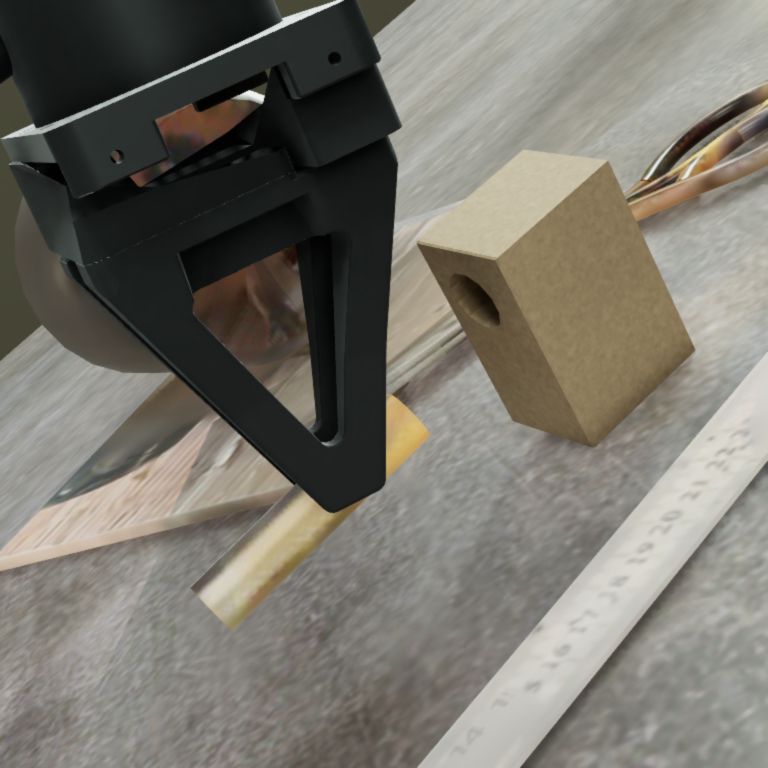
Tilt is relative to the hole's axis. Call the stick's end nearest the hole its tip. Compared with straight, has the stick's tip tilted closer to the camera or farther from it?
Closer to the camera.

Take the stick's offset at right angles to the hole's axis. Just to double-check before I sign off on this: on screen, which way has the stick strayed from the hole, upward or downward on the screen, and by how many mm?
Downward, 9.4 mm

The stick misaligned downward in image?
Yes

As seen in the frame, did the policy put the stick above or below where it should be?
Below

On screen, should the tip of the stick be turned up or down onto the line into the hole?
down

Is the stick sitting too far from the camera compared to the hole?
No

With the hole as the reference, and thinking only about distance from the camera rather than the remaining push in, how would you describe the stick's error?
Closer to the camera than the target
